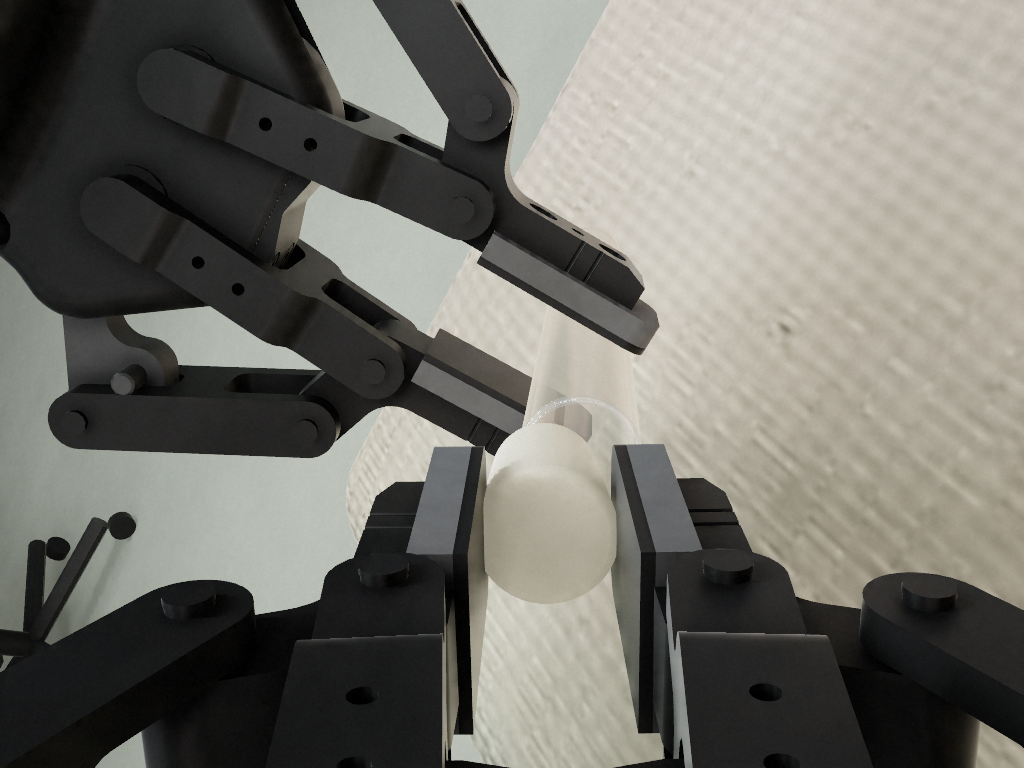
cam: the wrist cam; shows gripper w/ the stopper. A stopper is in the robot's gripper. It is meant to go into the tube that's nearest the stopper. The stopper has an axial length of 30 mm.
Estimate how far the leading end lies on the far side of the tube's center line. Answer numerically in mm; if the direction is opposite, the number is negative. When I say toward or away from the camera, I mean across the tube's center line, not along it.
0.5
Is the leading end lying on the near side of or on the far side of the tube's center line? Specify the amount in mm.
far side, 0.5 mm
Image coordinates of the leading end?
[544, 471]
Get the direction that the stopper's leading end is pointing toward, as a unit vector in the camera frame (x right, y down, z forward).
[0.01, -0.22, 0.98]
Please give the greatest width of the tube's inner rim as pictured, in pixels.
109 px
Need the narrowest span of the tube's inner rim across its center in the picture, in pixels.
103 px
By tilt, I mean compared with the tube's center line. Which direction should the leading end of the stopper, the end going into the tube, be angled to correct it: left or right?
right
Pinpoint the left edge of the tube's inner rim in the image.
[524, 451]
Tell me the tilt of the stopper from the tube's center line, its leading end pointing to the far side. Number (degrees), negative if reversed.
3
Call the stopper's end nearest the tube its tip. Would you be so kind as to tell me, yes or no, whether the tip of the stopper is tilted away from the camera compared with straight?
Yes
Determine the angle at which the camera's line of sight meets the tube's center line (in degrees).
19 deg
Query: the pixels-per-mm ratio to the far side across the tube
5.9
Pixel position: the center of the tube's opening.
[579, 457]
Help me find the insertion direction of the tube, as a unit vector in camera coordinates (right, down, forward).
[0.07, -0.27, 0.96]
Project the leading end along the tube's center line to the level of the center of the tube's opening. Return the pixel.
[546, 457]
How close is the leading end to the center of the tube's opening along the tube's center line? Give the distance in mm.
7.0 mm
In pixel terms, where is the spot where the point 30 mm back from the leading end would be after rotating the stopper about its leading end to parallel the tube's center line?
[533, 549]
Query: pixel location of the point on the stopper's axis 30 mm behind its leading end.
[547, 538]
